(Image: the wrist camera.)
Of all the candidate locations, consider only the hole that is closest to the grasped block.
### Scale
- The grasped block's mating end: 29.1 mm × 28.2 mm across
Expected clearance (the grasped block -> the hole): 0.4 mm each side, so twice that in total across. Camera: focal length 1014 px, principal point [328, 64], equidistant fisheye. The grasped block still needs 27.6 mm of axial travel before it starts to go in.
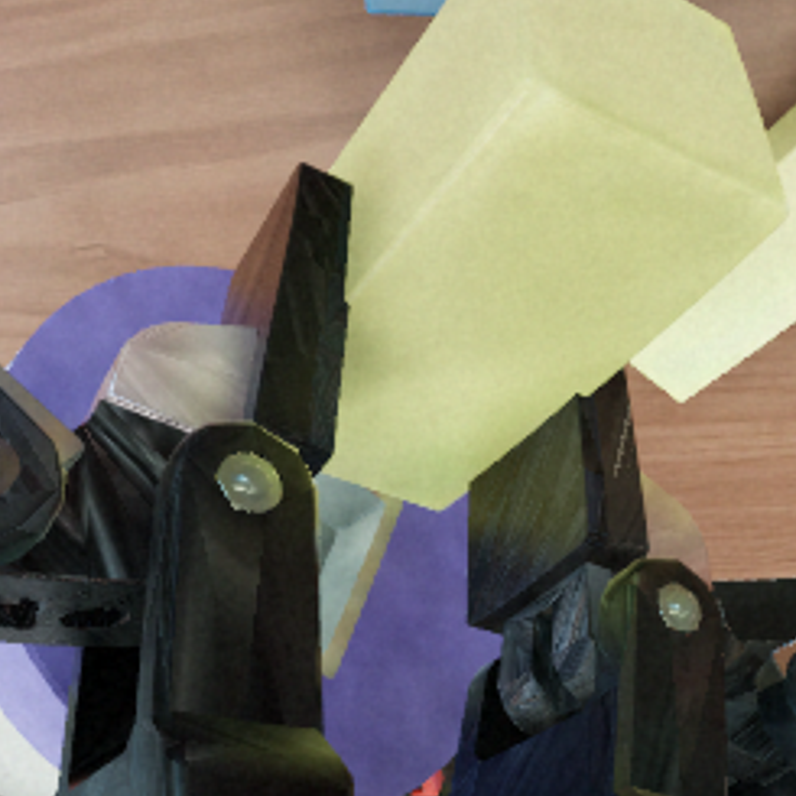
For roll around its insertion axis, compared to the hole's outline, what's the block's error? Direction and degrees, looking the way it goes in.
Counterclockwise 16.0°
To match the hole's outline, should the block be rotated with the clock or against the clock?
with
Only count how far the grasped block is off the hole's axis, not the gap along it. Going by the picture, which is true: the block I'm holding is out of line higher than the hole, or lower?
higher
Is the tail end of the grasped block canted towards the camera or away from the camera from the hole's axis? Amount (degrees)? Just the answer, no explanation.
6.1° towards
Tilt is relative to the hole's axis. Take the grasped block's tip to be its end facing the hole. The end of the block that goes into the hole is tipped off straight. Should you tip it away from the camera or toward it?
toward
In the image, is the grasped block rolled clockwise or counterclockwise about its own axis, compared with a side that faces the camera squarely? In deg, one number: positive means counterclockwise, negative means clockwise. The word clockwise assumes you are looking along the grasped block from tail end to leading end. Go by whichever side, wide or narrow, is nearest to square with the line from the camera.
28.9
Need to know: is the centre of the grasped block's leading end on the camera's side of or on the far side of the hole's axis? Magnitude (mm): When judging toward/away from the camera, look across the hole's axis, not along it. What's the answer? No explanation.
0.2 mm to the camera's side
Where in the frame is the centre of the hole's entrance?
[280, 520]
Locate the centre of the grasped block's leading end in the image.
[350, 383]
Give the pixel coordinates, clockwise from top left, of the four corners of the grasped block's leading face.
[265, 257], [450, 331], [441, 515], [225, 443]
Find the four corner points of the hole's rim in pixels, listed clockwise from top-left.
[241, 392], [387, 502], [324, 656], [154, 537]
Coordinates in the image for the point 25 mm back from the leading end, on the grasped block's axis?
[453, 272]
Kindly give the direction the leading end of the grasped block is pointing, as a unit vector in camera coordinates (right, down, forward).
[-0.44, 0.69, 0.58]
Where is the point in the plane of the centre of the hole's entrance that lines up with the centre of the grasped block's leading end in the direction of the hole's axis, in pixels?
[240, 466]
